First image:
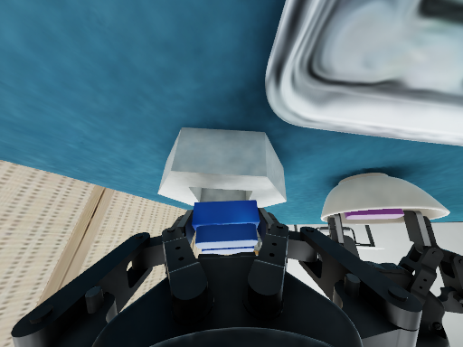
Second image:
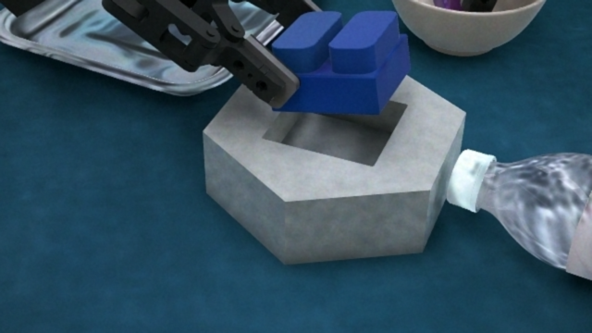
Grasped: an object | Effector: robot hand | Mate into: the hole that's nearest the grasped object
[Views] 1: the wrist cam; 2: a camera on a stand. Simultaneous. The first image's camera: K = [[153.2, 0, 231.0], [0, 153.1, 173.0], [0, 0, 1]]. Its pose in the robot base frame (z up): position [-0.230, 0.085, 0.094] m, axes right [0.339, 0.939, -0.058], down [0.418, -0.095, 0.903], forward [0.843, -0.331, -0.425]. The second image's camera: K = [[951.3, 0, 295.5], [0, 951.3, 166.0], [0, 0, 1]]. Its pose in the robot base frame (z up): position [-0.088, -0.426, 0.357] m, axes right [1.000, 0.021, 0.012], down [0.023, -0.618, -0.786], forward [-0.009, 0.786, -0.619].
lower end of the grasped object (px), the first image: [226, 213]
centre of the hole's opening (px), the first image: [221, 198]
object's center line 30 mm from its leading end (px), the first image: [227, 241]
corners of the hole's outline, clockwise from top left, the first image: [188, 186], [253, 190], [246, 206], [199, 203]
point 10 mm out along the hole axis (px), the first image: [221, 206]
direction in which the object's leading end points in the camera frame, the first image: [-0.05, -0.80, 0.60]
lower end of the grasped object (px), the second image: [343, 90]
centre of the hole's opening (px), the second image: [336, 121]
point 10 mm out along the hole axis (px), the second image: [337, 106]
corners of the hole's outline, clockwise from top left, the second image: [303, 80], [408, 104], [373, 167], [261, 138]
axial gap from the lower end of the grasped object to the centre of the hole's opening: 17 mm
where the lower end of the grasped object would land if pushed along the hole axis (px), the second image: [341, 115]
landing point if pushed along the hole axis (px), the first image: [227, 198]

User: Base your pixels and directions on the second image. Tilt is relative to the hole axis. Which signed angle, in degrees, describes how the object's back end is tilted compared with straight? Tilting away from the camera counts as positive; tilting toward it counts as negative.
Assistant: +9.3°

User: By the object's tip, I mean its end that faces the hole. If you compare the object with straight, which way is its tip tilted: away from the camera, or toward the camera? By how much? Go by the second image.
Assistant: Toward the camera, 9.3 degrees

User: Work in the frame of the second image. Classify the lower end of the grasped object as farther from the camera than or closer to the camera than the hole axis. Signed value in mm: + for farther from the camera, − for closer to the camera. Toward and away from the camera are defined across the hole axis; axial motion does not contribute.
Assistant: +6

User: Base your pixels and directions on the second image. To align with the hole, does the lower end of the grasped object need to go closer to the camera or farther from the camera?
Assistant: closer

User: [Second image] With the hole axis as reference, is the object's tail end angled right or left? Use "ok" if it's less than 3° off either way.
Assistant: left

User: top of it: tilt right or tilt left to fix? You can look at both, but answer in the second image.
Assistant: right
